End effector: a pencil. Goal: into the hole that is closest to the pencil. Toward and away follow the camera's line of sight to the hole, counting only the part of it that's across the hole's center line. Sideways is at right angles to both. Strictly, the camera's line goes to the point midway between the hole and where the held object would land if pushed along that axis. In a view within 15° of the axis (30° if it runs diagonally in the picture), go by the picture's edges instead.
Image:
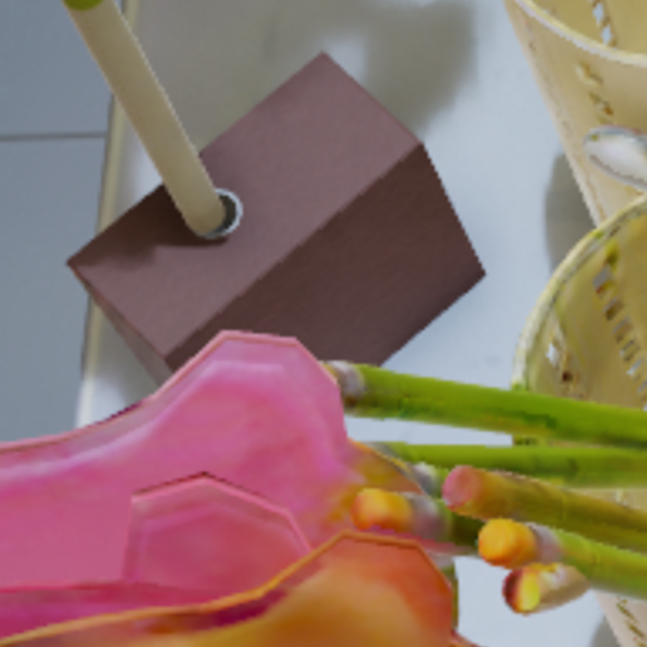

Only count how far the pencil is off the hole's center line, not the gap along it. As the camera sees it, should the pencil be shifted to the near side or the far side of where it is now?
the far side
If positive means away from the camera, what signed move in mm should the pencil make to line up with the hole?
+2.9 mm
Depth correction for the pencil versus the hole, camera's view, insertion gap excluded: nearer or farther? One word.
farther
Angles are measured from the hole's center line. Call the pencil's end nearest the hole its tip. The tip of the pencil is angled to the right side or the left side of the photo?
It is angled to the left side.
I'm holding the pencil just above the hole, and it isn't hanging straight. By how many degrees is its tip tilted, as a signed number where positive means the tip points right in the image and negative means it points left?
-3°
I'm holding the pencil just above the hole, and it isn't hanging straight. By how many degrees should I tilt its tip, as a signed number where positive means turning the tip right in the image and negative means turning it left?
3°
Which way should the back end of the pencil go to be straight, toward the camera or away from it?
Toward the camera, by 3°.
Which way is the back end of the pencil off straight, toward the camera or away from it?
Away from the camera, by 3°.
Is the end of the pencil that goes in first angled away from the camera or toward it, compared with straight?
toward
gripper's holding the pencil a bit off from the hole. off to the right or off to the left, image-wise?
to the left
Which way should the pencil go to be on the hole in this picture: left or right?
right
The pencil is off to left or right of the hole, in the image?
Left
